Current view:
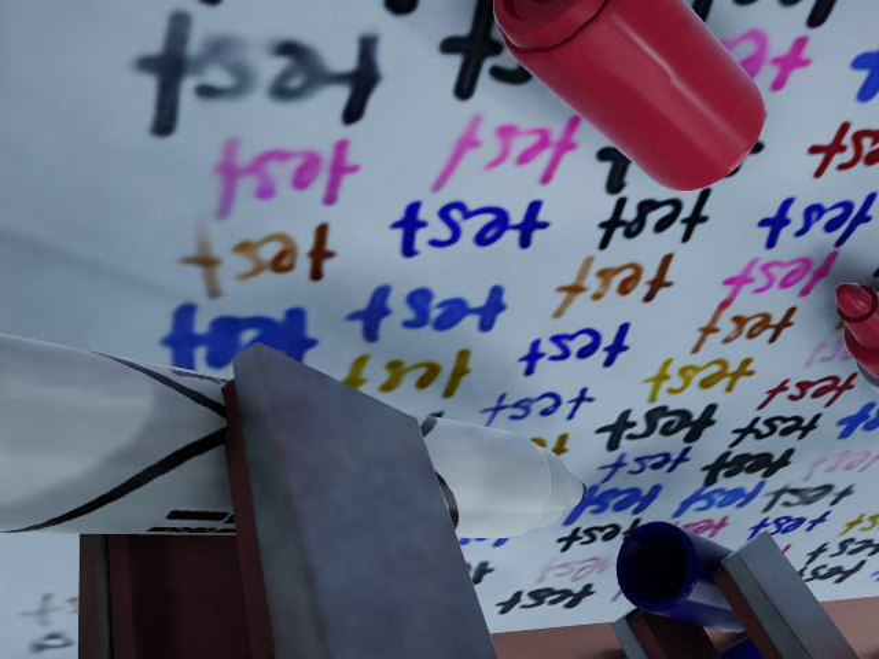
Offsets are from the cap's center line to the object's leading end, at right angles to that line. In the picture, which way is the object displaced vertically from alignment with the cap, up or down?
Up
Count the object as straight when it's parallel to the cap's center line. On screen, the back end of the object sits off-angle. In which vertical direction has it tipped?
Down
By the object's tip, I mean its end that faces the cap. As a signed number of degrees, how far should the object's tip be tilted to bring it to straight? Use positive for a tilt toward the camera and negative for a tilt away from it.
+10.4°
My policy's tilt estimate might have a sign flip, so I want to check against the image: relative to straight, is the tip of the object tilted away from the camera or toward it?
The tip is tilted away from the camera.
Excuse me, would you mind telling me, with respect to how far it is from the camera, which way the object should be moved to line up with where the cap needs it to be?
Nearer the camera
